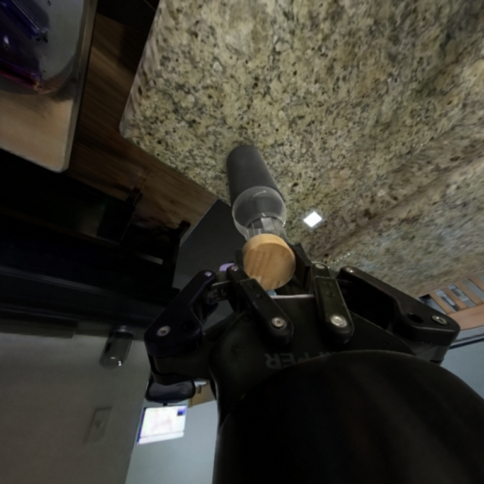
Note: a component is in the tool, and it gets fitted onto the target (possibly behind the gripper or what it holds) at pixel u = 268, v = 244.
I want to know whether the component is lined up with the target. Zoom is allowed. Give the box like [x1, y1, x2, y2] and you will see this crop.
[220, 180, 320, 280]
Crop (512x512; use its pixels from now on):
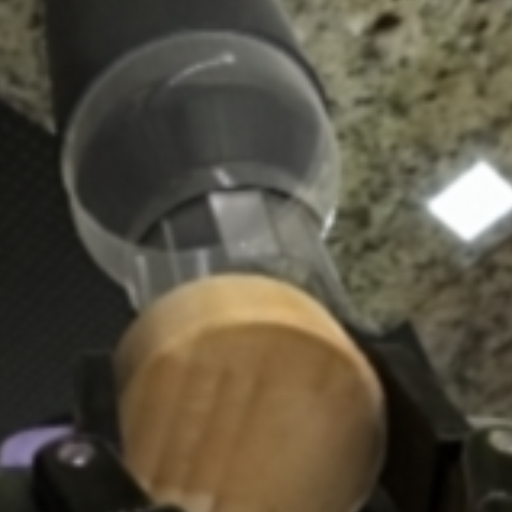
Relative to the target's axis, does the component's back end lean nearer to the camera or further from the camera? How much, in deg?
25° nearer
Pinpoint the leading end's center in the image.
x=229, y=392
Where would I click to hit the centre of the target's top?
x=247, y=330
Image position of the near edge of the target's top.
x=228, y=257
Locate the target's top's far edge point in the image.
x=263, y=393
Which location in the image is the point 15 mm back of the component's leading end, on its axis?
x=242, y=427
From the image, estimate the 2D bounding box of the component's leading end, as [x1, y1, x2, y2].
[104, 272, 353, 502]
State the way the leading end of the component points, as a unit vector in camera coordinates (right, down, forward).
[-0.04, -0.33, 0.94]
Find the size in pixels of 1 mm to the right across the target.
4.8
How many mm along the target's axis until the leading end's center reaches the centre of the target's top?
15.3 mm
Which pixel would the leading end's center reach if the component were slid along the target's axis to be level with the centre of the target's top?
x=215, y=337
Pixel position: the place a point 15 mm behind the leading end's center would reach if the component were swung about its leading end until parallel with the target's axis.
x=245, y=454
